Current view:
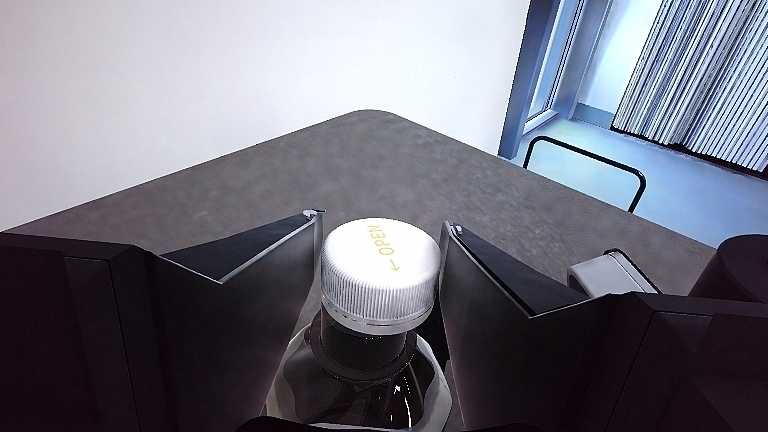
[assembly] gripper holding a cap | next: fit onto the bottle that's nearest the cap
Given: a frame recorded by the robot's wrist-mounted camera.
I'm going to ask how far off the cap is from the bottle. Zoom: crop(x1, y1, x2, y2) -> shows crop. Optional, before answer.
crop(280, 160, 500, 380)
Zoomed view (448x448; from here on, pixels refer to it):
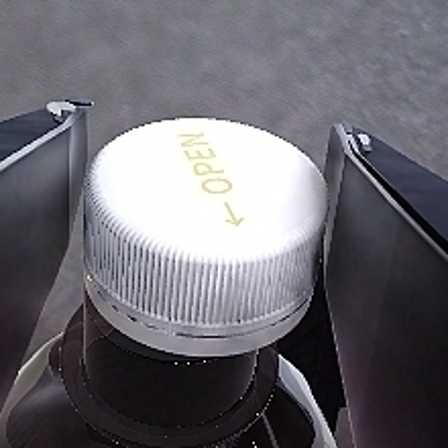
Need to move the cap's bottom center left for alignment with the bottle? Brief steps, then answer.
Bottom at (199, 272), bottle at (176, 287)
Gap along the axis ≈ 3.6 mm
Pushed straight on, it lands at (197, 291)
Its miss has a component of 20.4 px right
Scale that way ≈ 7.49 px/mm
Offset = 20.4 / 7.49 = 2.7 mm
Final answer: yes
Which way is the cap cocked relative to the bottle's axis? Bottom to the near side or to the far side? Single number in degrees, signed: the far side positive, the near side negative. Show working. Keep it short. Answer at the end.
If it were straight, the cap would be seen about 43° from end-on
It's seen about 49° from end-on
Its rear end leans 49 - 43 = 6° to the far side, so its bottom points to the near side
Final answer: -6
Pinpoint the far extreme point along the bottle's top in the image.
(184, 223)
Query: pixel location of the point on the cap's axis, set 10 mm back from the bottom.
(205, 210)
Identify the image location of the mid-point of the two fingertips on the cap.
(210, 154)
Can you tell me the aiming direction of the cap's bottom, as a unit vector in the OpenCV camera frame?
[-0.08, 0.86, 0.50]
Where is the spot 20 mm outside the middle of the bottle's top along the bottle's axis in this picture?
(187, 173)
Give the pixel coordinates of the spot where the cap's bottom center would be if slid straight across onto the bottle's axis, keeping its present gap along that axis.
(178, 268)
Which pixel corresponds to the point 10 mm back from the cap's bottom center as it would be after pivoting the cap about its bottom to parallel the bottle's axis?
(205, 216)
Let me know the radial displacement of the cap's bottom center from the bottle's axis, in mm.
2.7 mm
